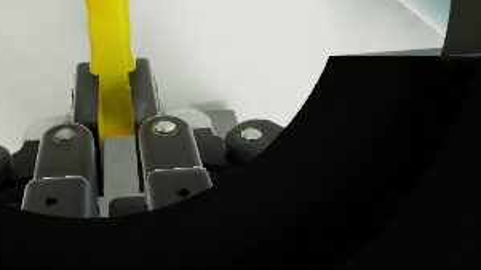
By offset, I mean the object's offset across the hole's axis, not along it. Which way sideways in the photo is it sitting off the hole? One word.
left
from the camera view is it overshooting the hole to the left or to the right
to the left
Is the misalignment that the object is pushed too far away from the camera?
No
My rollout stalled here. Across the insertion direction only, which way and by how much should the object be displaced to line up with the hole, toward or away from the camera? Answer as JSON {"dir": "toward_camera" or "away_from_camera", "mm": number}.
{"dir": "away_from_camera", "mm": 3.5}
